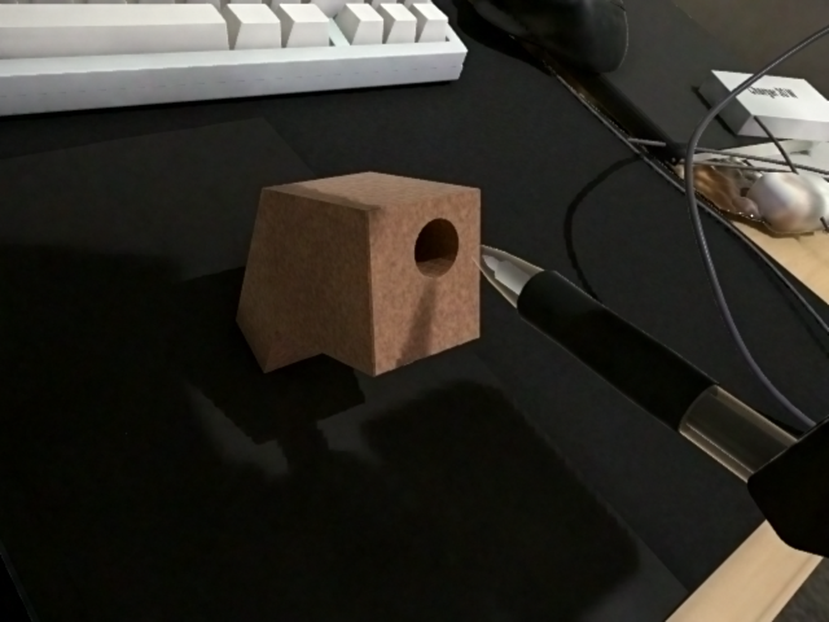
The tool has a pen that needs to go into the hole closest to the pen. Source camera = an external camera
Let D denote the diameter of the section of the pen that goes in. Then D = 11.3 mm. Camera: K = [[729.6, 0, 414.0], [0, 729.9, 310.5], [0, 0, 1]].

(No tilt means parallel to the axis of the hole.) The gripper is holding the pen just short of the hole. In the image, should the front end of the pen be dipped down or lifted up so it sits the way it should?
down

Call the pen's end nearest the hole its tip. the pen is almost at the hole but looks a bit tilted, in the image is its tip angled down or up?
its tip is angled up.

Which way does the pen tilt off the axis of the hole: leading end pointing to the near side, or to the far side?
Near side

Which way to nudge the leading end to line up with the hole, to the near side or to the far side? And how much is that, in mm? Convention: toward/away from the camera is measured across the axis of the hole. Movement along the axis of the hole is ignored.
Near side, 0.8 mm

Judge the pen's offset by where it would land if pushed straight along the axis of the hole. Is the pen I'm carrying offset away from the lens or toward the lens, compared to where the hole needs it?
It's offset away from the lens.

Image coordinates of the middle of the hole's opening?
[437, 248]

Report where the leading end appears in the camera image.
[478, 252]

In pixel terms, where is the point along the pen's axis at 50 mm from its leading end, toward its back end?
[673, 391]

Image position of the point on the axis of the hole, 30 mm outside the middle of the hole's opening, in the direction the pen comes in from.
[543, 275]

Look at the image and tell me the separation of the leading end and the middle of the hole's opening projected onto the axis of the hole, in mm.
11.3 mm

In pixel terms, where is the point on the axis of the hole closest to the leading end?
[473, 257]

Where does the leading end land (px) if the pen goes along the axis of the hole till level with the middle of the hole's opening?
[441, 243]

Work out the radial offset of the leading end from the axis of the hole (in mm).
1.5 mm
